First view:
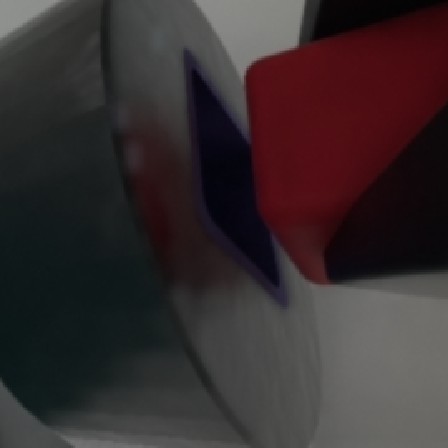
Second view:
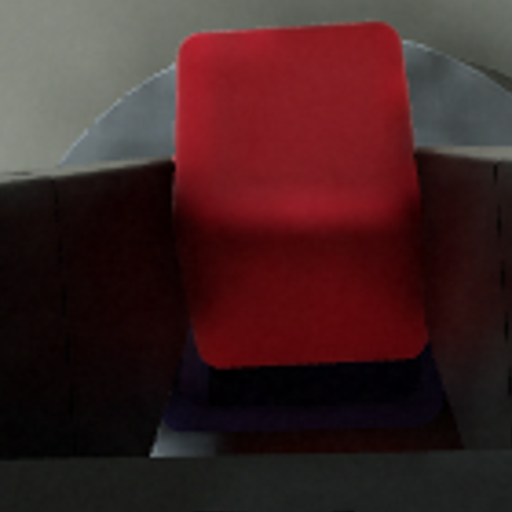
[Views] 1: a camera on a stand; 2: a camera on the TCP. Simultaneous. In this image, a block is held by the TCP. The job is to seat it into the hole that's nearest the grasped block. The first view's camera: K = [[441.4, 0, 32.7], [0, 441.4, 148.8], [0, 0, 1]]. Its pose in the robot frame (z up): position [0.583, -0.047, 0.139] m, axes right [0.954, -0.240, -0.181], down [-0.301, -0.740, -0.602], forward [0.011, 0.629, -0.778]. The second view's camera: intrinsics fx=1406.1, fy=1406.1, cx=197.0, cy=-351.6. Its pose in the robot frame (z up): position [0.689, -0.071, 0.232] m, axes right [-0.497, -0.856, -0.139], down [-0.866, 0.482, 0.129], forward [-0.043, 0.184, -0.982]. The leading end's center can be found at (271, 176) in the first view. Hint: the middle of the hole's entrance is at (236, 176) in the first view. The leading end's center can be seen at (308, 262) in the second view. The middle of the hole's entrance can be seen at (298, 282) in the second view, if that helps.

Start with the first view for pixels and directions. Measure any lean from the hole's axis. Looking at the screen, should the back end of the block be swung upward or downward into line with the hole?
upward
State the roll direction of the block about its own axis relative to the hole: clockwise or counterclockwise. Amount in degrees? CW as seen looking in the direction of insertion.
Counterclockwise, 3°
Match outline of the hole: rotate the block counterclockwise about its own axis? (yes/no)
No
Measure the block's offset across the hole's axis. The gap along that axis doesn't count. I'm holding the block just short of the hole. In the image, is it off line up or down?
down
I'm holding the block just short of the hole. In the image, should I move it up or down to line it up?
up
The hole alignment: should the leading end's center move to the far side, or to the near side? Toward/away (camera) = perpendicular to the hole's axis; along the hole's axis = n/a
Far side
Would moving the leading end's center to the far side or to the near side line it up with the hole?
Far side
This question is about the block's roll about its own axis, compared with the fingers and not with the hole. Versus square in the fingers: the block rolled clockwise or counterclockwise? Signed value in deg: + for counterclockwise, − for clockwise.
1
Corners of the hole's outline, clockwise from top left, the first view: (190, 60), (255, 153), (282, 293), (204, 213)
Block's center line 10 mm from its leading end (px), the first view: (355, 164)
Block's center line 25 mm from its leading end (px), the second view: (292, 121)
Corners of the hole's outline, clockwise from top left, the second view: (193, 180), (406, 169), (422, 401), (178, 408)
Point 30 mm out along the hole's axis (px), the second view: (257, 132)
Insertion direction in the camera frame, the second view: [0.18, 0.79, 0.59]
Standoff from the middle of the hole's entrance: 5 mm
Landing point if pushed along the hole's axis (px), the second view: (314, 285)
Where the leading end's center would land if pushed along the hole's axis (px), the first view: (236, 185)
